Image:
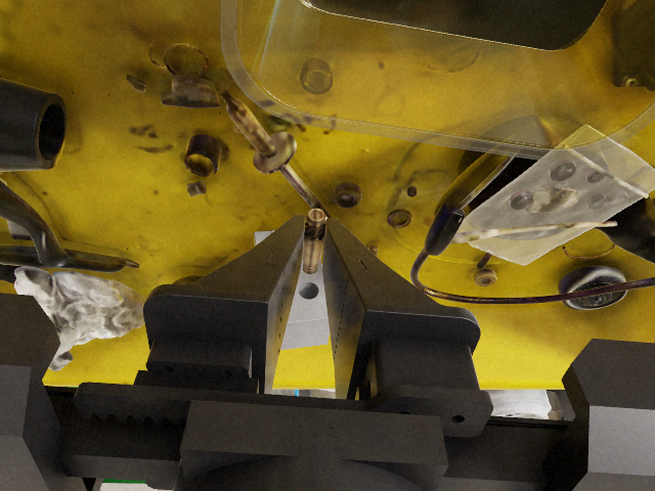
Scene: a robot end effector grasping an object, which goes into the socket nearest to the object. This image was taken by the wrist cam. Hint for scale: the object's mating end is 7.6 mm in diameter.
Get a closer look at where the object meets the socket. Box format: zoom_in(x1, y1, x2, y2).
zoom_in(250, 190, 360, 300)
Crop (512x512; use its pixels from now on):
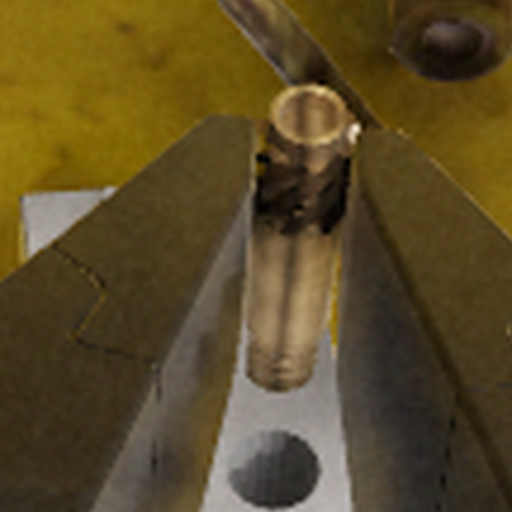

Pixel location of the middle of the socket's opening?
(273, 469)

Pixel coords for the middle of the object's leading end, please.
(279, 359)

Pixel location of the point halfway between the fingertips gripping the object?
(313, 160)

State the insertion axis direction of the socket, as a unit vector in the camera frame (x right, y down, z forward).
[-0.09, 0.61, 0.79]

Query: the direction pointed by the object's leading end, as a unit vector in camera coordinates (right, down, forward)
[-0.10, 0.60, 0.80]

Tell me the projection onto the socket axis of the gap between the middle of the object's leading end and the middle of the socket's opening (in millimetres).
12.4

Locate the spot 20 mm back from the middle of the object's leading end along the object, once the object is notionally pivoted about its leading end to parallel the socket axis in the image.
(294, 215)

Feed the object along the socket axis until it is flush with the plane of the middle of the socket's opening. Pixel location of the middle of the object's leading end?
(270, 438)

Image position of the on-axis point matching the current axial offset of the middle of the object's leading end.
(281, 391)

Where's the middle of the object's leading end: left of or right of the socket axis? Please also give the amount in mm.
0.5 mm left

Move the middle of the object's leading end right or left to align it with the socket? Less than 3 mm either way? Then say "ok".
ok

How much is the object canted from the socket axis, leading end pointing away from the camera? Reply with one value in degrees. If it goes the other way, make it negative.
1

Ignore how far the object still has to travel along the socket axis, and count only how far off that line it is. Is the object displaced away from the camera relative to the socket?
Yes
